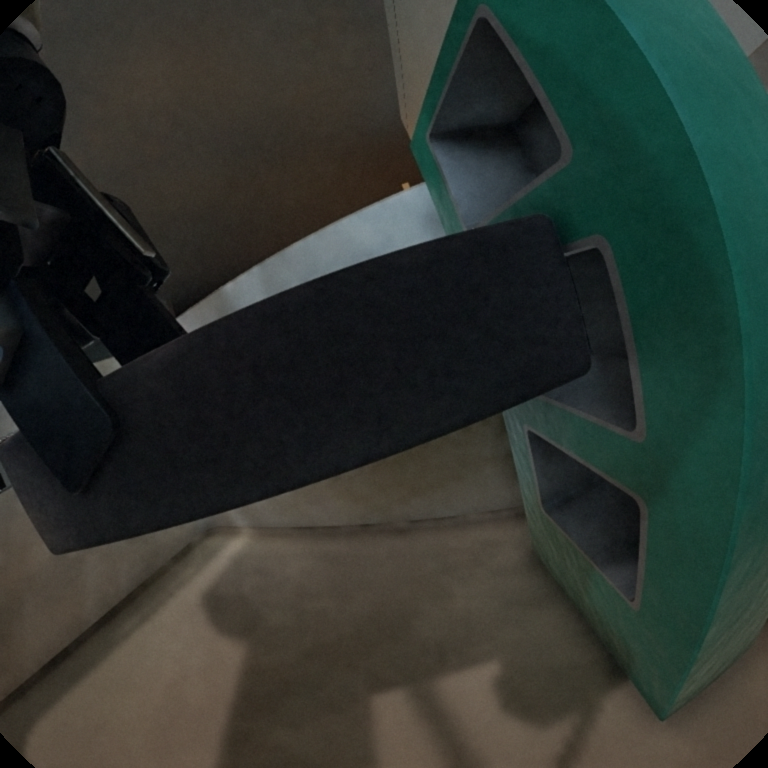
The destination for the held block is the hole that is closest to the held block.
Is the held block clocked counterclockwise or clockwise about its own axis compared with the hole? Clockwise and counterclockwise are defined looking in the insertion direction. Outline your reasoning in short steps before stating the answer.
Across its leading end, its midline runs from (498, 236) to (534, 354)
Matched to the hole, that would run from (497, 236) to (535, 354)
So it's rolled about 2° clockwise
=> Clockwise
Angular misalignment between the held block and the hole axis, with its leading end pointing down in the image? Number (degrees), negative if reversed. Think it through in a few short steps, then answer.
Leading end at (518, 295)
50 mm back along its center line: (304, 373)
If it were straight, that would be at (304, 370)
The difference has a component of 2.4 px down in the image
At about 4.73 px/mm, that's 2.4 / 4.73 = 0.5 mm
Its rear end leans asin(0.5 / 50) = 1° that way, so its leading end points up in the image
=> -1
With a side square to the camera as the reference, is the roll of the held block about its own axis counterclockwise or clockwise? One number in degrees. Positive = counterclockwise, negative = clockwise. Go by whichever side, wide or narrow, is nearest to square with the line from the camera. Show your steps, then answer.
Across its leading end, its midline runs from (498, 236) to (534, 354)
Square to the camera, that would run from (496, 237) to (537, 355)
So it's rolled about 6° clockwise
=> -6
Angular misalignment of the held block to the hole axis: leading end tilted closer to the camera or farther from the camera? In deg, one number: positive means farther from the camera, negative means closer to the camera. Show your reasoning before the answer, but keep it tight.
If it were straight, the held block would be seen about 64° from end-on
It's seen about 64° from end-on
Its rear end leans 64 - 64 = 0°
=> 0
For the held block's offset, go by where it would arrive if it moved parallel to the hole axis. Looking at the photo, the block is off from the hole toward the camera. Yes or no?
No
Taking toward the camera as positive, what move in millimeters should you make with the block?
5.1 mm
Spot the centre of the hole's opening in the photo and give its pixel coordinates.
(546, 336)
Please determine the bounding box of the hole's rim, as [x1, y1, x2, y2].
[484, 242, 637, 435]
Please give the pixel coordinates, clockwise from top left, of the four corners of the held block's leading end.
(465, 252), (555, 208), (598, 371), (494, 344)
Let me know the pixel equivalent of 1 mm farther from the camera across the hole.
2.1
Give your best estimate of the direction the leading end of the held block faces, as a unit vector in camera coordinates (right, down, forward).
[0.94, -0.35, 0.02]
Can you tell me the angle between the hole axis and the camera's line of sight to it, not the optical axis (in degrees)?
62
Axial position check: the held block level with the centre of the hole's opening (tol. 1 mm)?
Yes
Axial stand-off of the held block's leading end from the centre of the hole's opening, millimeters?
0.6 mm
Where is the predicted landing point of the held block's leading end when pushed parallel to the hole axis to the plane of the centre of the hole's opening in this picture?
(520, 295)
